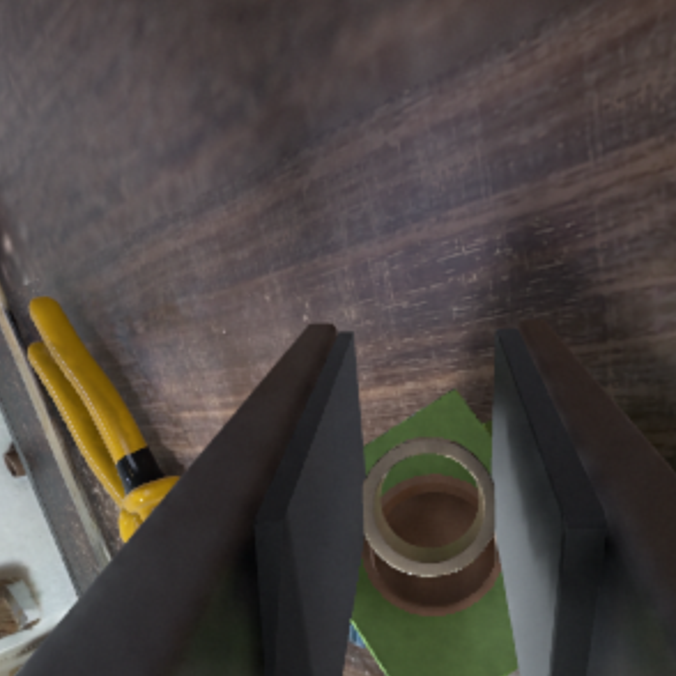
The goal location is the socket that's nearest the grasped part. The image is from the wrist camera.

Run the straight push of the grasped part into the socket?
No. Swing the grasped part's back end 24° toward the top of the picture, pivoting on its leading end. Then guide it straight in.

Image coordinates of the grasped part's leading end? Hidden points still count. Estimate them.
[429, 499]

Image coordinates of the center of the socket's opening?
[433, 543]

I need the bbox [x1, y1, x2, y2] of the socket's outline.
[369, 482, 497, 607]

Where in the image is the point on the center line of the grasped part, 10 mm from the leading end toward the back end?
[429, 507]

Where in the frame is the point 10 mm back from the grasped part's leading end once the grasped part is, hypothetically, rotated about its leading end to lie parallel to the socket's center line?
[427, 480]

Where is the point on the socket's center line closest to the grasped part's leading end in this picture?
[428, 508]
